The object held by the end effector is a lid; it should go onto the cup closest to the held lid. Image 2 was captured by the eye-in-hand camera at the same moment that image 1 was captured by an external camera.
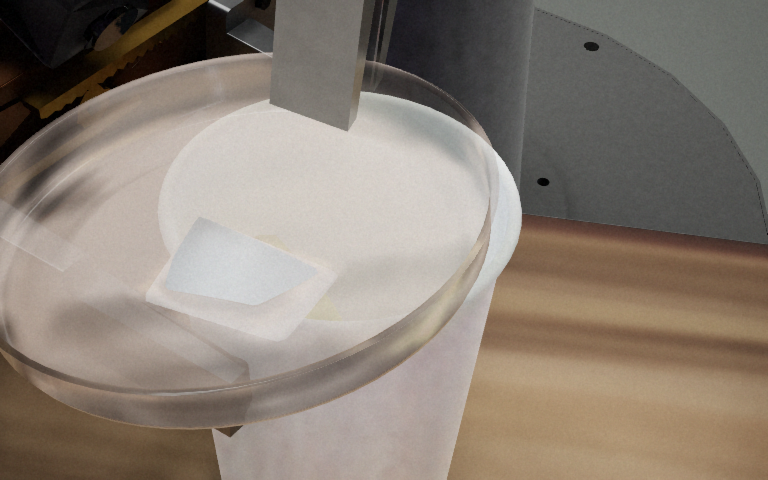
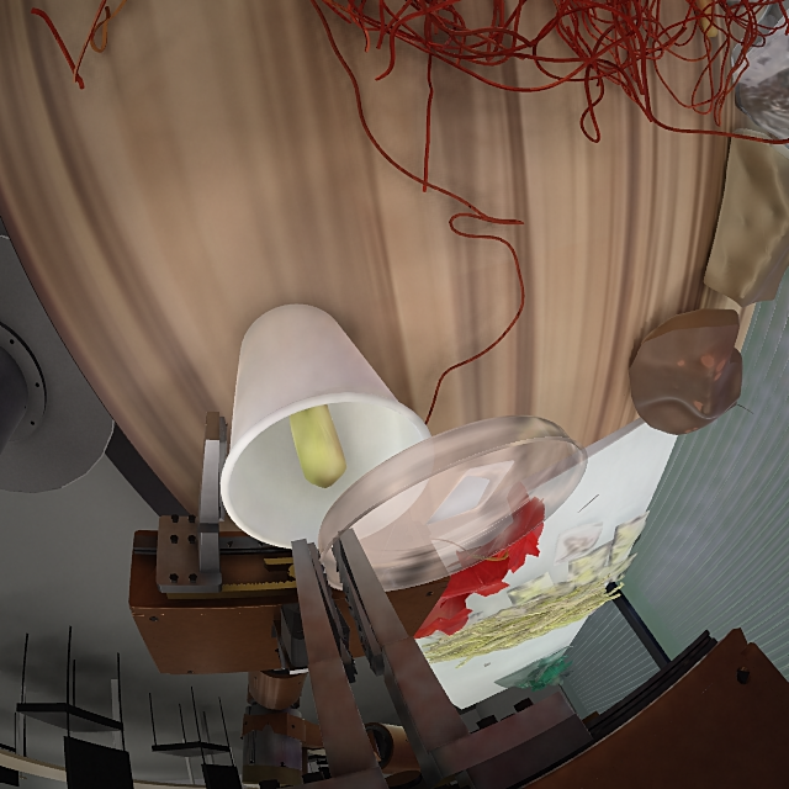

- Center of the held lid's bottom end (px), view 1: (239, 249)
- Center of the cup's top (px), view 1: (341, 197)
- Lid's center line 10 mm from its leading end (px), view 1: (228, 204)
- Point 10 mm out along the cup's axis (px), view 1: (342, 158)
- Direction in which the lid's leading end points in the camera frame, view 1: [0.12, 0.77, 0.63]
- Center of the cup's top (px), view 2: (332, 487)
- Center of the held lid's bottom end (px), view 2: (448, 504)
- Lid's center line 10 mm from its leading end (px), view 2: (460, 530)
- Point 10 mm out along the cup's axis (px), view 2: (340, 511)
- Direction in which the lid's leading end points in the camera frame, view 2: [-0.32, -0.69, 0.65]
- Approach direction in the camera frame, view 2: [-0.34, -0.56, 0.76]
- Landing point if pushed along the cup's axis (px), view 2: (431, 474)
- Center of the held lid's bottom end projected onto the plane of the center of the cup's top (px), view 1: (241, 306)

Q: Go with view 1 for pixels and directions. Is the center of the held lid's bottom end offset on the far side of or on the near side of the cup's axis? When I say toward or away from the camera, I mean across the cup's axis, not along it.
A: Near side

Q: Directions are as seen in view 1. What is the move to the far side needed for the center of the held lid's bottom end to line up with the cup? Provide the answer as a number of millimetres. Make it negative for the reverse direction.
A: 29.5

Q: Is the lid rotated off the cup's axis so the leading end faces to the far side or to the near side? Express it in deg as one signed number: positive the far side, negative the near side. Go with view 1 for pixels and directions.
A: -4

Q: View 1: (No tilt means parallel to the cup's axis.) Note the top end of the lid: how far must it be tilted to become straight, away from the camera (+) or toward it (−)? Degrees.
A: -4°

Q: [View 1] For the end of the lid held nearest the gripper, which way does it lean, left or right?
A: left

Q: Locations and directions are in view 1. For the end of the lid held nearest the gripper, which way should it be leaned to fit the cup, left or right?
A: right
